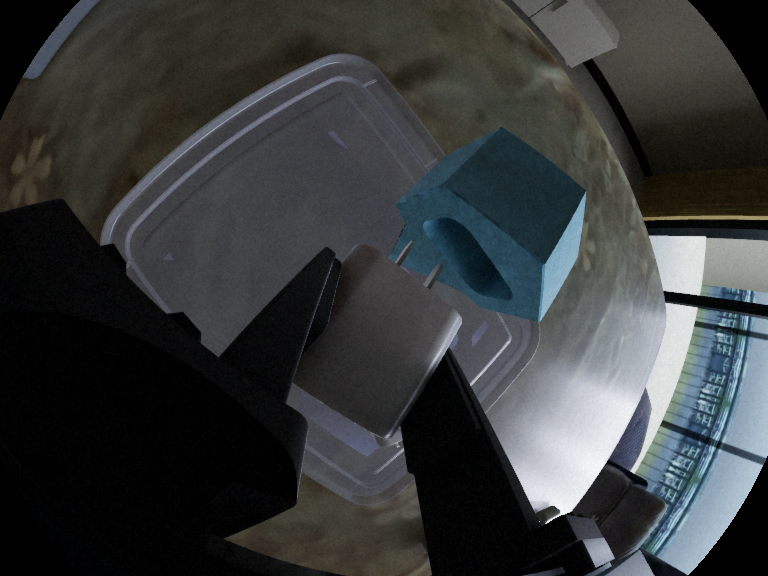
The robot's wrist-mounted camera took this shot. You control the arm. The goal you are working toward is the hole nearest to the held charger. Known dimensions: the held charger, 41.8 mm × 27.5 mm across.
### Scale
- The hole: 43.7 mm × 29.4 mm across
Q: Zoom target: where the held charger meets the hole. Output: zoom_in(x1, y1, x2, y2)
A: zoom_in(250, 0, 680, 430)
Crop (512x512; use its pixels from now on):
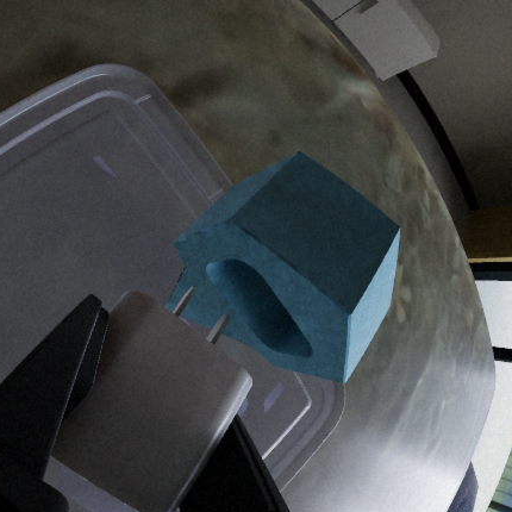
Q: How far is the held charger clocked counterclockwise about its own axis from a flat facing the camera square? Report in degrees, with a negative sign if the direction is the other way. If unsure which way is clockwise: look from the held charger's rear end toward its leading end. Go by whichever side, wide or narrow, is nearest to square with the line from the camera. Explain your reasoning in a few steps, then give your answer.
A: Across its leading end, its midline runs from [191, 286] to [228, 316]
Square to the camera, that would run from [190, 288] to [230, 314]
So it's rolled about 11° clockwise
So: -11
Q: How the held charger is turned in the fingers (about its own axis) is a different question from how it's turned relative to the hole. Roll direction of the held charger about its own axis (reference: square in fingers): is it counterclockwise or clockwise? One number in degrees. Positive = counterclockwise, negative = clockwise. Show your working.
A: Across its leading end, its midline runs from [191, 286] to [228, 316]
Square in the fingers, that would run from [193, 285] to [226, 317]
So it's rolled about 10° counterclockwise
So: 10
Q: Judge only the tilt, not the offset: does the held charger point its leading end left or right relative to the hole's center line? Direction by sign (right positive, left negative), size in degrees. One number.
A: -8
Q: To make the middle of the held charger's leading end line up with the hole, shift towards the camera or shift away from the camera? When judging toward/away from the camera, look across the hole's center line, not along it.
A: away
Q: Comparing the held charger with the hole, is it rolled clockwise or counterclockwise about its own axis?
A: counterclockwise
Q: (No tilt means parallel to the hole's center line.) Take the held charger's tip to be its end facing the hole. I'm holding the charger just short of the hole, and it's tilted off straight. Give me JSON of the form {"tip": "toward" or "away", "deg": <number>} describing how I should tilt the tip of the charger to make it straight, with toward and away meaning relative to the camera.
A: {"tip": "toward", "deg": 7}
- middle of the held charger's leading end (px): [210, 301]
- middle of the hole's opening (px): [259, 311]
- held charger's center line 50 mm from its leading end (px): [111, 449]
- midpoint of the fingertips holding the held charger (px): [143, 391]
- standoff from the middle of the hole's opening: 12.8 mm
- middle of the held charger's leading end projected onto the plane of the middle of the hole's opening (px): [236, 272]
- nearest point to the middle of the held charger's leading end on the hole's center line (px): [236, 339]
